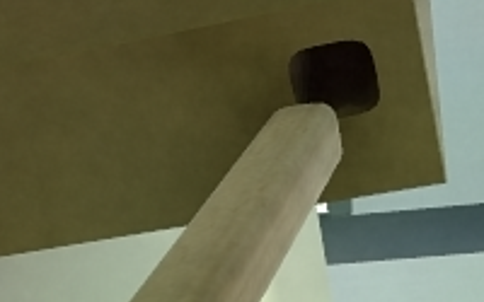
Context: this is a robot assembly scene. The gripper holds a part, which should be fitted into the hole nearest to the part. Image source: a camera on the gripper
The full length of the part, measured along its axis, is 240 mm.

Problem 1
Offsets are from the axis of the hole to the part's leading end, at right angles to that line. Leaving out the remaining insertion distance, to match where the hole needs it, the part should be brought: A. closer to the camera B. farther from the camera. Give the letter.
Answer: A
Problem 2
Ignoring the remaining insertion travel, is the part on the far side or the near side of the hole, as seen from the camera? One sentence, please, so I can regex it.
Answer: It is on the far side.
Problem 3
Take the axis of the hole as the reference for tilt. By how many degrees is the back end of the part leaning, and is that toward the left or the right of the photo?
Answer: 10.2°, toward the left.
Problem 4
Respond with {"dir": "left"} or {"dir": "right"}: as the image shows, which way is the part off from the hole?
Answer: {"dir": "left"}
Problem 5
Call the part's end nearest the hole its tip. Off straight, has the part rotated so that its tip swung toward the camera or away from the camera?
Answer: Away from the camera
